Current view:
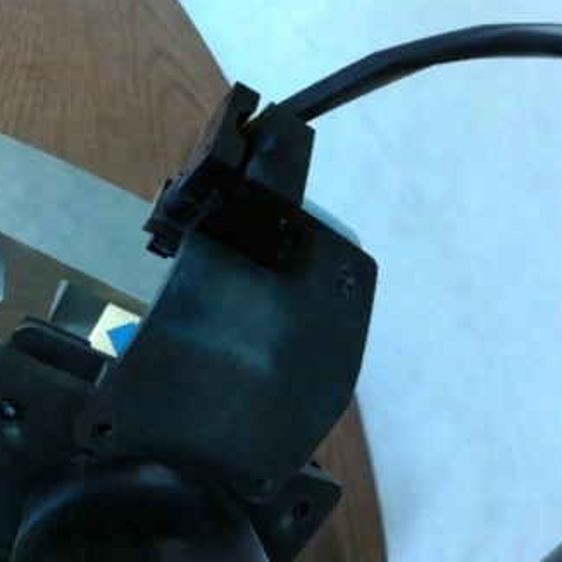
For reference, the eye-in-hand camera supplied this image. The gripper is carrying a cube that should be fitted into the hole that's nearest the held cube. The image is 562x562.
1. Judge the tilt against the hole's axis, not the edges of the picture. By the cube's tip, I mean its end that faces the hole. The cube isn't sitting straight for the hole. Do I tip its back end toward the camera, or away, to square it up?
Toward
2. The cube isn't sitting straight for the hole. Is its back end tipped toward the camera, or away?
Away
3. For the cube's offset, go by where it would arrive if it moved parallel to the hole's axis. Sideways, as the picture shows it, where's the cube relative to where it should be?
Too far right
